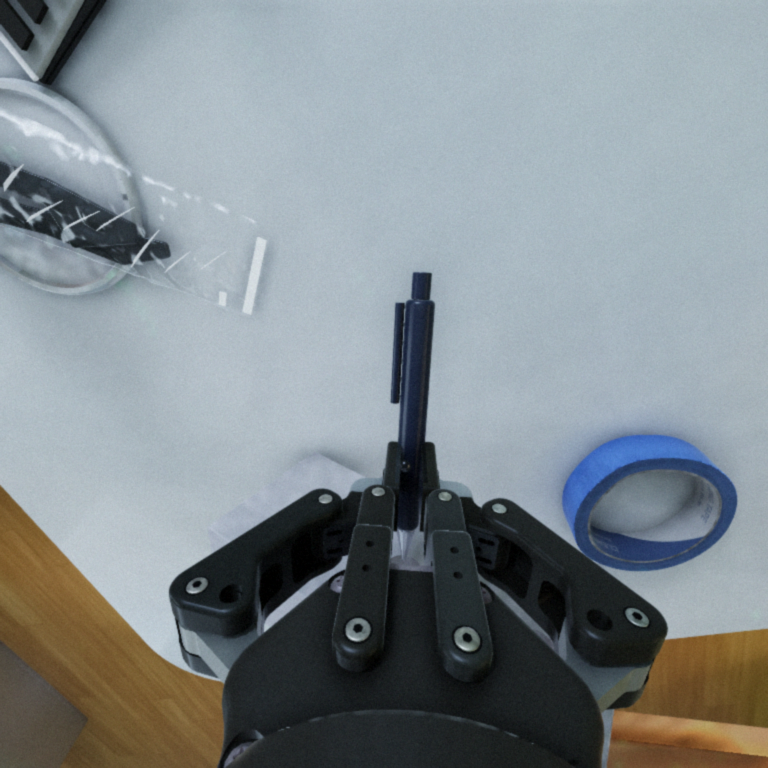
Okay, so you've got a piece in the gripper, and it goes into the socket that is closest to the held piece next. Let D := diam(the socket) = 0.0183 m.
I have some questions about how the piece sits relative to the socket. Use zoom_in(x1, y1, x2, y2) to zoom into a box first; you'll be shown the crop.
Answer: zoom_in(320, 480, 450, 610)
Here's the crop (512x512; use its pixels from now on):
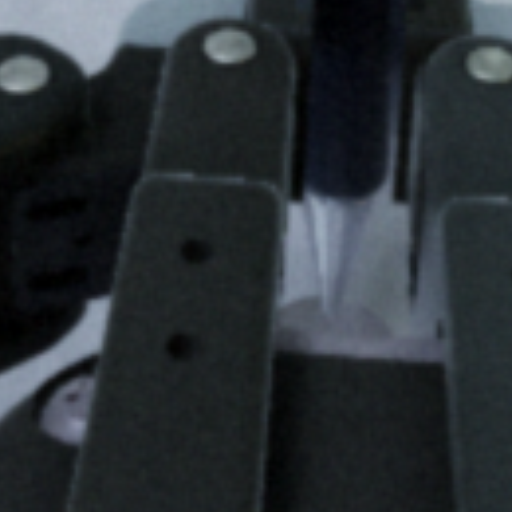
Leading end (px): [330, 312]
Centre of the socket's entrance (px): [329, 355]
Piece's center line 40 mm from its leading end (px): [348, 25]
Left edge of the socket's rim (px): [257, 342]
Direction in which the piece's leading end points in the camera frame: [-0.04, 0.97, 0.25]
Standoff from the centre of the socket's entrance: 4.3 mm
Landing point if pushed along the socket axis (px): [327, 336]
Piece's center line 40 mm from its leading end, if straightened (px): [361, 71]

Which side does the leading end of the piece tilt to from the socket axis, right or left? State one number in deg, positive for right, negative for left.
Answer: +3

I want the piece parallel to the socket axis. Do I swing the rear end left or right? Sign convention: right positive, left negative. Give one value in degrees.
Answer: +3

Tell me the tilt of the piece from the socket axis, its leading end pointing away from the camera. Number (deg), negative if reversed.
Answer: -12

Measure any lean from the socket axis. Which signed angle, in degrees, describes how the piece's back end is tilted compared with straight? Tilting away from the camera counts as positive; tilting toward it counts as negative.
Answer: +12°

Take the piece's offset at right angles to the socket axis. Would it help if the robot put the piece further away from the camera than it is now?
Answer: No
